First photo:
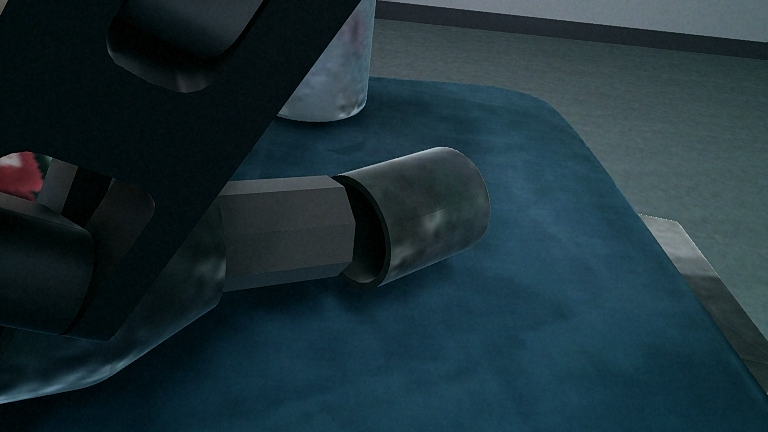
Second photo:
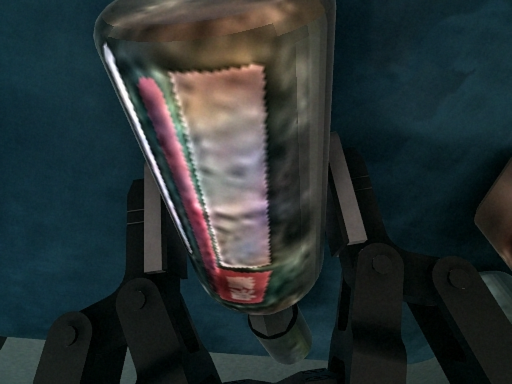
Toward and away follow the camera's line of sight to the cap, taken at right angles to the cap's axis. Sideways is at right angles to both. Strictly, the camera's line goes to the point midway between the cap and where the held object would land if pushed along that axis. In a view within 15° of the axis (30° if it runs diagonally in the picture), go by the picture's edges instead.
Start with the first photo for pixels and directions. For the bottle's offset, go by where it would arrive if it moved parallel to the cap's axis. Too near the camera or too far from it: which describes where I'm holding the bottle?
Too near the camera.

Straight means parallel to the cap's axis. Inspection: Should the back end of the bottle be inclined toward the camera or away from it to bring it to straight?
The back end should be inclined 7° toward the camera.

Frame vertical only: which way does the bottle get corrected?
Toward the bottom

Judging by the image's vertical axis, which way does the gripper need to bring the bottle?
Down

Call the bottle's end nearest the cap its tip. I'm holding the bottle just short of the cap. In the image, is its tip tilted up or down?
Down
